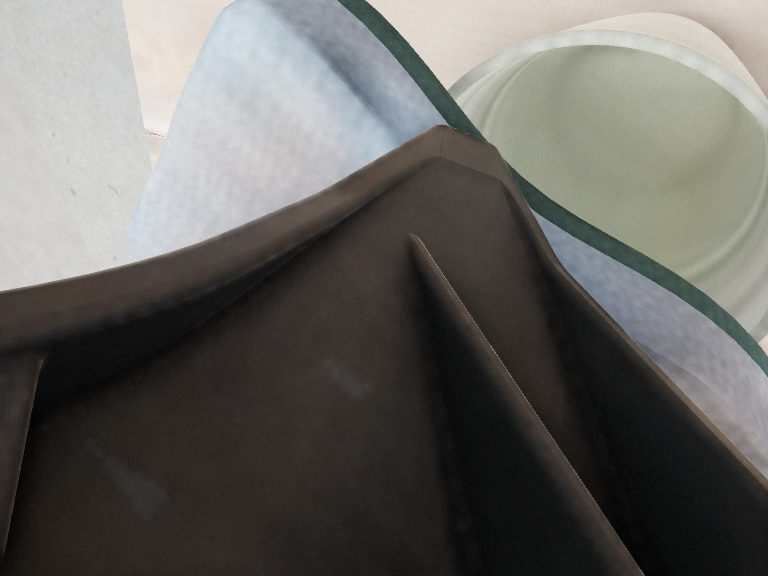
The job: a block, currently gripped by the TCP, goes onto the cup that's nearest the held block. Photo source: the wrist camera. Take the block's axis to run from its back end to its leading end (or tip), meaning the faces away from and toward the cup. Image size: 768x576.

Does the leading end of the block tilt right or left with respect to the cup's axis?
Left
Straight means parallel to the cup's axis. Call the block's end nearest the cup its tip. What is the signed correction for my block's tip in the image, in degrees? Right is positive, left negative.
2°
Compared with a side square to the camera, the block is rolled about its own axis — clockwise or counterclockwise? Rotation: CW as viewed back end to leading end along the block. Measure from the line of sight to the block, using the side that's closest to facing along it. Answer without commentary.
Clockwise
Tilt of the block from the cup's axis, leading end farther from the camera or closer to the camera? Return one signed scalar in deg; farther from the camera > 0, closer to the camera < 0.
-1
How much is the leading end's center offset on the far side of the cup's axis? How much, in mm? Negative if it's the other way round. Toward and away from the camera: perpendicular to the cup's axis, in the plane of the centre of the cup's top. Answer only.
16.9
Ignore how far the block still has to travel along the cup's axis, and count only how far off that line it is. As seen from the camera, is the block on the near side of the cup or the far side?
far
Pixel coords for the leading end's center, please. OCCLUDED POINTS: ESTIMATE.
(455, 282)
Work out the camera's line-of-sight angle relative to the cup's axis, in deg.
29
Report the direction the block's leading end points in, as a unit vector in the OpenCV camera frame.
[0.41, -0.53, 0.74]
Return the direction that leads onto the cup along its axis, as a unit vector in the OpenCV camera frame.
[0.44, -0.51, 0.74]
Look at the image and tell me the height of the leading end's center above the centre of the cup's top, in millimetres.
10.4
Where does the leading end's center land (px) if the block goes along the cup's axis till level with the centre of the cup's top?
(472, 258)
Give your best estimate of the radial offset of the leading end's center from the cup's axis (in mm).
23.5
